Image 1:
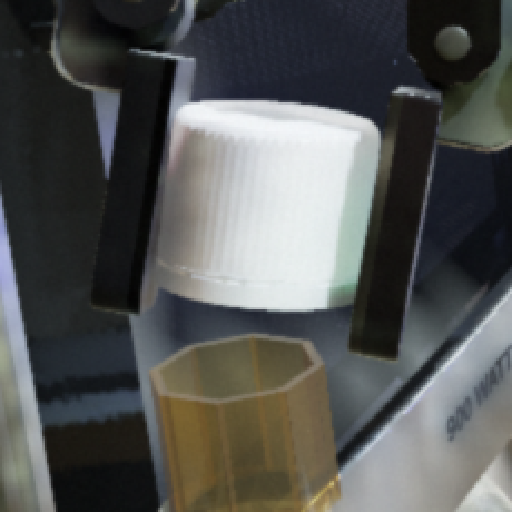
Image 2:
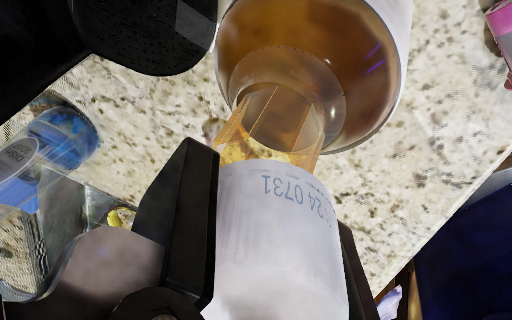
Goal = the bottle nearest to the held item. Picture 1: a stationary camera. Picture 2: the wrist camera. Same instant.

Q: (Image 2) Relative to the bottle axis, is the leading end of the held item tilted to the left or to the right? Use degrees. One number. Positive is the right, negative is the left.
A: -13.3
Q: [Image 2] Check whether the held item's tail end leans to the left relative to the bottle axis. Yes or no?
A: no
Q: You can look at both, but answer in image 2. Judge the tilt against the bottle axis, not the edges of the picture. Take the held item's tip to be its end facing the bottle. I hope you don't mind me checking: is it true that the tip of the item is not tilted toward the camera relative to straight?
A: Yes
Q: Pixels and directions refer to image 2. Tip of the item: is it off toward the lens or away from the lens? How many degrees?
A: Away from the lens, 4.9°
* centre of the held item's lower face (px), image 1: [259, 286]
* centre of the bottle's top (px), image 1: [235, 366]
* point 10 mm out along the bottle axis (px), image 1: [226, 302]
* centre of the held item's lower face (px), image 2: [262, 216]
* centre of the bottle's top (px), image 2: [253, 178]
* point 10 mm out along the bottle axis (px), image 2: [238, 206]
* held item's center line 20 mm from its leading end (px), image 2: [255, 300]
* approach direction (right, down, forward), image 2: [0.31, -0.58, 0.75]
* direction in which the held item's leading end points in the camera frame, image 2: [0.07, -0.60, 0.80]
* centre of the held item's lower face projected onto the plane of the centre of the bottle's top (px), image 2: [276, 184]
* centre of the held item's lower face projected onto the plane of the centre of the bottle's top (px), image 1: [269, 356]
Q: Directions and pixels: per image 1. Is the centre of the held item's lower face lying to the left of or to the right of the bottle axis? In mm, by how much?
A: right, 5 mm
